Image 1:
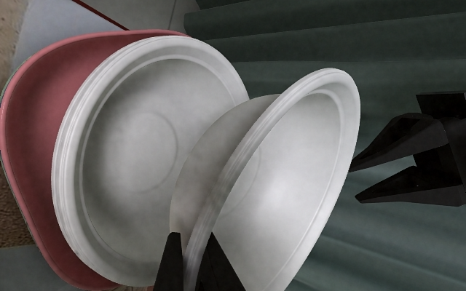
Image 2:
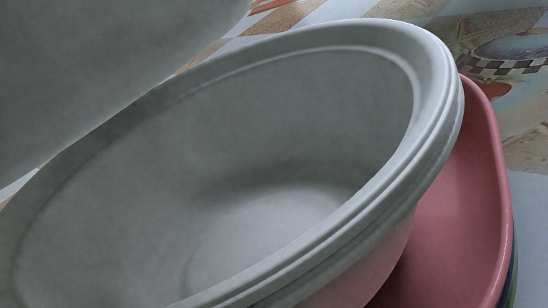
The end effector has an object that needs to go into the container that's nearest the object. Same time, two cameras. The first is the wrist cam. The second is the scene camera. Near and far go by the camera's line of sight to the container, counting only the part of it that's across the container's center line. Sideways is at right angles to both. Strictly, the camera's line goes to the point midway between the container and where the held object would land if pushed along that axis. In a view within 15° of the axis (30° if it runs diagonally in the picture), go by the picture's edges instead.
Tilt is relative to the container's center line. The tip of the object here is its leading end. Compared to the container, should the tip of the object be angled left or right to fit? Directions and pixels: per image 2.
Left.
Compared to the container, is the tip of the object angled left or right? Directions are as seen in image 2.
Right.
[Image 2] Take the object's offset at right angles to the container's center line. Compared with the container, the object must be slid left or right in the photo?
Right
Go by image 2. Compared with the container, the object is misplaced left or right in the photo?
Left
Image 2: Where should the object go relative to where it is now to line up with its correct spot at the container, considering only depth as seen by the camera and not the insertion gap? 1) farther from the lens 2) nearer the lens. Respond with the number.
1
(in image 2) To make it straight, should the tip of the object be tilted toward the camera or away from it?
The tip should be tilted 12° away from the camera.
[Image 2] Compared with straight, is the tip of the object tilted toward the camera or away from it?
The tip is tilted 12° toward the camera.
